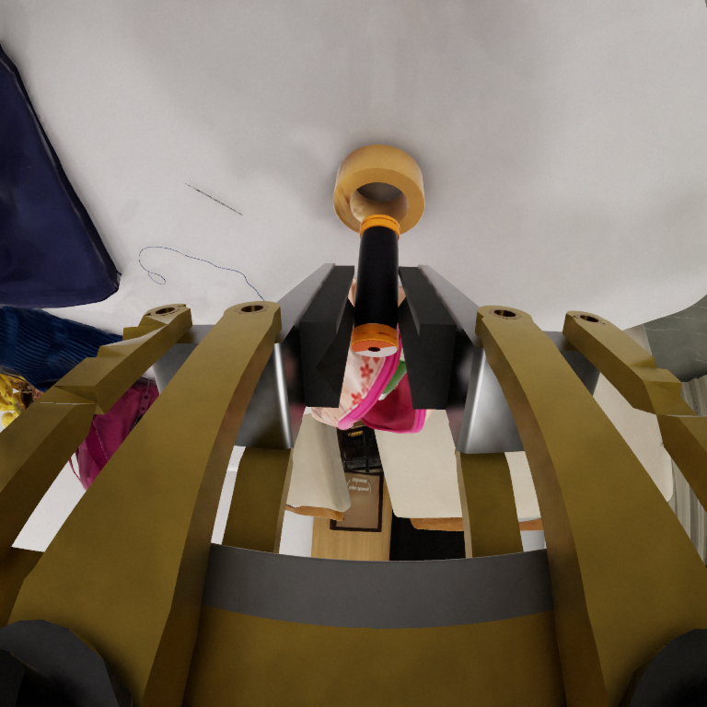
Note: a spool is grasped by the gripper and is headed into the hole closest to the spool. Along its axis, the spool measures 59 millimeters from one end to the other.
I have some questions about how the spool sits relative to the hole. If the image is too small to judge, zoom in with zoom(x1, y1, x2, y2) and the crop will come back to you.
zoom(270, 140, 480, 350)
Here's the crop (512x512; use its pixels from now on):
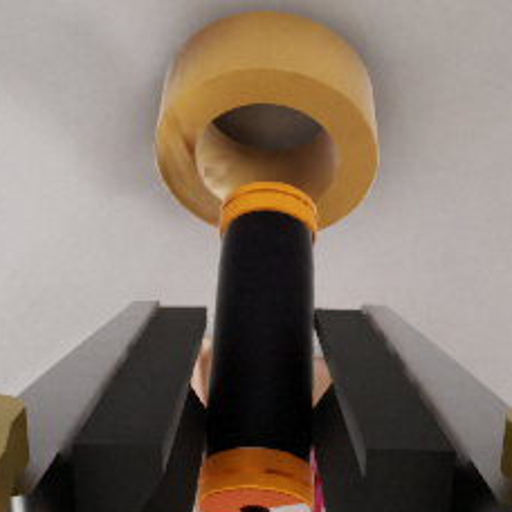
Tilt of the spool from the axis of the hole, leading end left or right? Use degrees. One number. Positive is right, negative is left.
0
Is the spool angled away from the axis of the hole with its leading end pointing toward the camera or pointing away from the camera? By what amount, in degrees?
5° toward
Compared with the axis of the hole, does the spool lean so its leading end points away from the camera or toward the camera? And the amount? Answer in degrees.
5° toward
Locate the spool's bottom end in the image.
[268, 212]
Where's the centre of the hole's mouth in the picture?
[267, 160]
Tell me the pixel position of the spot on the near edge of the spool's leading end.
[269, 179]
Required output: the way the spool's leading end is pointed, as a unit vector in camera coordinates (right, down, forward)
[0.07, -0.94, 0.34]
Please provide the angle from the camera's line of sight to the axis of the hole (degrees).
41
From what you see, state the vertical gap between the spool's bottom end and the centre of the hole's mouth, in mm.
14.1
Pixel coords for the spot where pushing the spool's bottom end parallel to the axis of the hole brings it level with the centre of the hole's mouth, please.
[270, 162]
